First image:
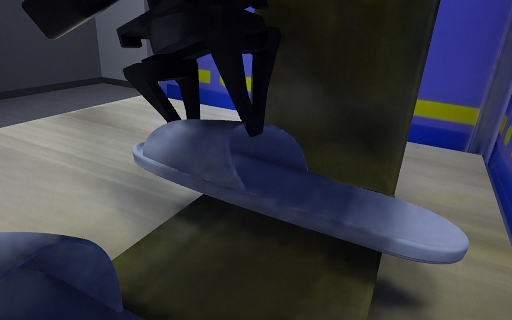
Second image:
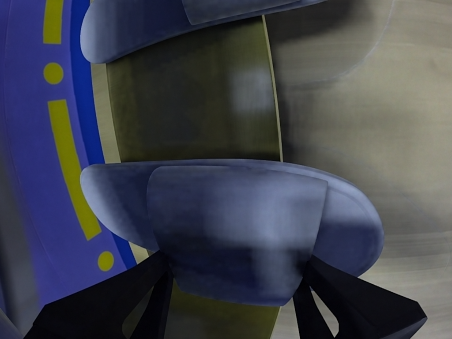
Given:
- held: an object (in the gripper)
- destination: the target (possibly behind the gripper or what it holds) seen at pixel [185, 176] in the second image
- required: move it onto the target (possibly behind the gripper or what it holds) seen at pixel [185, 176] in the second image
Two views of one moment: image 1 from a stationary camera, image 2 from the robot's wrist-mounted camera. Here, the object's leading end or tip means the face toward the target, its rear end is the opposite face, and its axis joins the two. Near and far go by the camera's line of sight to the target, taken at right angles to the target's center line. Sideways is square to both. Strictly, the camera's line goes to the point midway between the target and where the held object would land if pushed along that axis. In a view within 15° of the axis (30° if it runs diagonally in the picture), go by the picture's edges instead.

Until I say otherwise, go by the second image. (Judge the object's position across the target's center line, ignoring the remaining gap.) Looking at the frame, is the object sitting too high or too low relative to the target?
Too low
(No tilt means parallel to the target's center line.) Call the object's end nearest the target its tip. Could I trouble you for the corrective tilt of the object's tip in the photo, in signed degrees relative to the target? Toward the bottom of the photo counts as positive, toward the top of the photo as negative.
+8°
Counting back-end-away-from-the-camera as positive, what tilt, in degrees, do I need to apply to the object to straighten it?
-7 degrees
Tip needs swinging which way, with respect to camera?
Away from the camera.
